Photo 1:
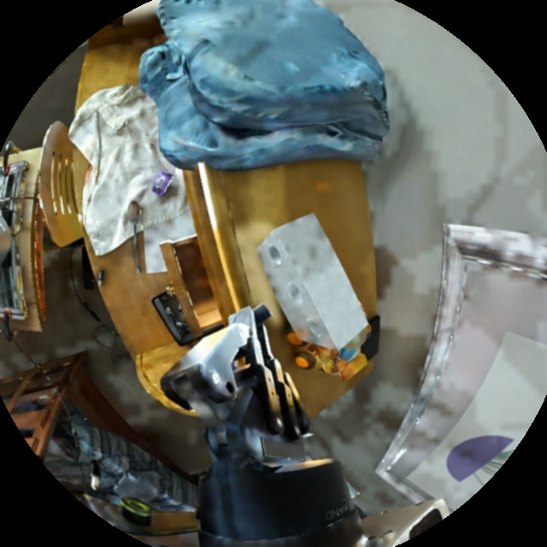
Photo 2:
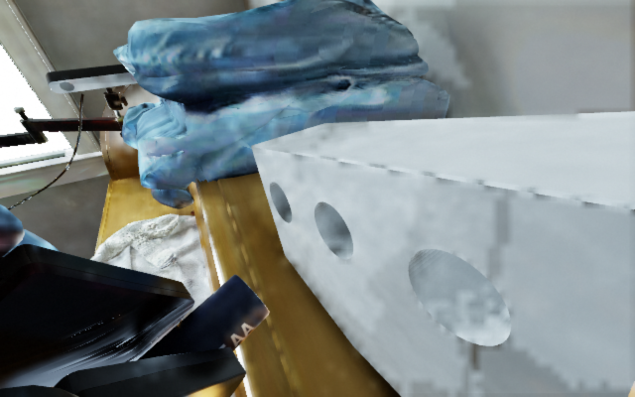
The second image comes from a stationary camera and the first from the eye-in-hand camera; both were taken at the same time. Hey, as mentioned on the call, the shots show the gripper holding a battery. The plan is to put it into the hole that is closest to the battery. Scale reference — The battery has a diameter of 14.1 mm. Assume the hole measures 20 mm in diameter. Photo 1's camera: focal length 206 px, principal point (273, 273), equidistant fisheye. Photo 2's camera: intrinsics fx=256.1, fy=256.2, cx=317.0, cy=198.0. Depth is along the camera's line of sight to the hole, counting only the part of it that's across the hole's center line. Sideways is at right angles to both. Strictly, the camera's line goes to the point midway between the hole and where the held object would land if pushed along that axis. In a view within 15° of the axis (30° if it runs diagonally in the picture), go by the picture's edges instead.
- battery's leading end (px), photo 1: (267, 309)
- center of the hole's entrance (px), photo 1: (294, 292)
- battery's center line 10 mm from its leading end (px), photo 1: (258, 315)
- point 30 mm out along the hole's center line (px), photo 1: (267, 308)
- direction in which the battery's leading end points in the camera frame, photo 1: [0.80, -0.59, 0.14]
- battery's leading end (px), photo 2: (253, 292)
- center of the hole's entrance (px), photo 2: (332, 230)
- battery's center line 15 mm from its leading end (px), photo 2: (205, 338)
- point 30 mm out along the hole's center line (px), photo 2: (243, 279)
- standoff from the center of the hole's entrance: 29.0 mm
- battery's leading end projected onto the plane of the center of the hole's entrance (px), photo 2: (336, 244)
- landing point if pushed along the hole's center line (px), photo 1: (293, 293)
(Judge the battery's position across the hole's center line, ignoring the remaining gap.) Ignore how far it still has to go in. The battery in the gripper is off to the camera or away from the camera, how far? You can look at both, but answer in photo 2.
Away from the camera, 1.8 mm.
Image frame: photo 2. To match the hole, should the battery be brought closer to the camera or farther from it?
Closer
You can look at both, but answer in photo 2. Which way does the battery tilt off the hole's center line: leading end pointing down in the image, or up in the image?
up
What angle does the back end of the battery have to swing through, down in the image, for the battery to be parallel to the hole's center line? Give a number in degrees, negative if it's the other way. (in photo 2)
-15
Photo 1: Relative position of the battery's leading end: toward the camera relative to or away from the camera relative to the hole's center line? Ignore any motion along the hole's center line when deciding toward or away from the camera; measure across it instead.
away
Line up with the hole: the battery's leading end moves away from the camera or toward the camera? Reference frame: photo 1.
toward
